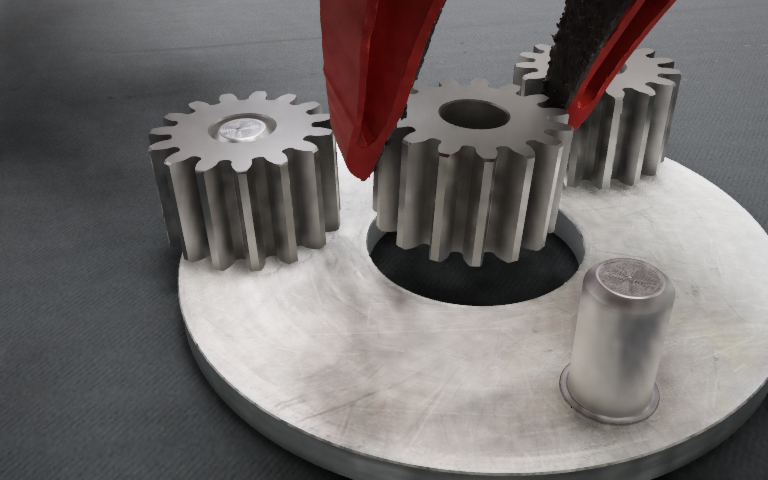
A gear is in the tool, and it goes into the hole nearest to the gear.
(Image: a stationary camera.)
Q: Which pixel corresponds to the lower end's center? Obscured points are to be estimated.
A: (462, 214)

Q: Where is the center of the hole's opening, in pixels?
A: (474, 238)

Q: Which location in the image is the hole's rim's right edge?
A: (584, 242)

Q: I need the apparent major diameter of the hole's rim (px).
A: 217 px

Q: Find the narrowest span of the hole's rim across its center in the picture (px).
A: 119 px

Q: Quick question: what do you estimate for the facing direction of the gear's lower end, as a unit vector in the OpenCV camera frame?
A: [-0.04, 0.83, 0.55]

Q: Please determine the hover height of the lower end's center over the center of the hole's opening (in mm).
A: 5.5 mm

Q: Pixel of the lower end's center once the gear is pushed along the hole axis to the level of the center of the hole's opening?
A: (462, 234)

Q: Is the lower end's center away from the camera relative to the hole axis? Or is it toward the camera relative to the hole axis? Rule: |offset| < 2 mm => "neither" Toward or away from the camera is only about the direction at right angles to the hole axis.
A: neither

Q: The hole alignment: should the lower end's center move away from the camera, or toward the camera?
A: toward

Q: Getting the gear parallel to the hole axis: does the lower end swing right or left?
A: right

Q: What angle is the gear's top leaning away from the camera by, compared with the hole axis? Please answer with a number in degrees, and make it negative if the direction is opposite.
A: 1
